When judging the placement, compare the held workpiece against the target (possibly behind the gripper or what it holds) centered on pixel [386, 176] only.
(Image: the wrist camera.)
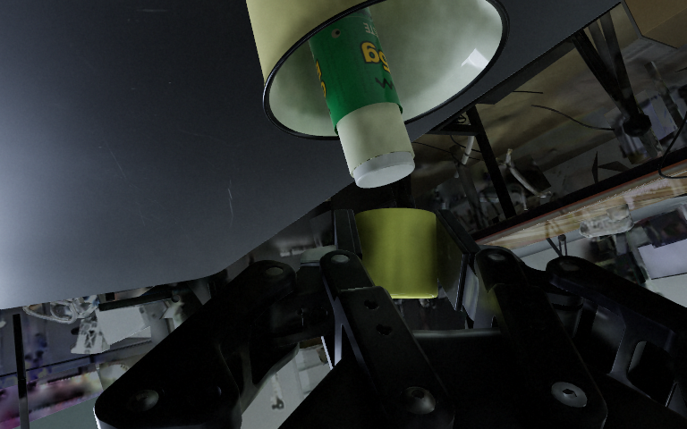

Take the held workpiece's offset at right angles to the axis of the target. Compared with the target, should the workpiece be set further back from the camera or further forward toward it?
Further back
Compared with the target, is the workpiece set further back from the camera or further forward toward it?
Further forward
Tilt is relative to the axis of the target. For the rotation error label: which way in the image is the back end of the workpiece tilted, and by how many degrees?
Left, 15.7°
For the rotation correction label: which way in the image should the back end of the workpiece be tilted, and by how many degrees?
Right, 15.7°
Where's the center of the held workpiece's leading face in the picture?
(394, 216)
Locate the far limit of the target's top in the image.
(388, 184)
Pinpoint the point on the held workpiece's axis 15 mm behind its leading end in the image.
(395, 256)
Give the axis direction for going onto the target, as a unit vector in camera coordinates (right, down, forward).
[-0.26, -0.94, 0.23]
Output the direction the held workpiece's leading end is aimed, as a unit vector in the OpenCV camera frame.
[0.01, -0.98, 0.21]
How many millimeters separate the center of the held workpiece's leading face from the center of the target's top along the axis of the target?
18.6 mm
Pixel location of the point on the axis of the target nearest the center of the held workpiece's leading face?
(399, 220)
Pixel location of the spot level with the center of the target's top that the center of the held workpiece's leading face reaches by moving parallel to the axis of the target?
(380, 171)
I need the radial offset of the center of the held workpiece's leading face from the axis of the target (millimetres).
9.5
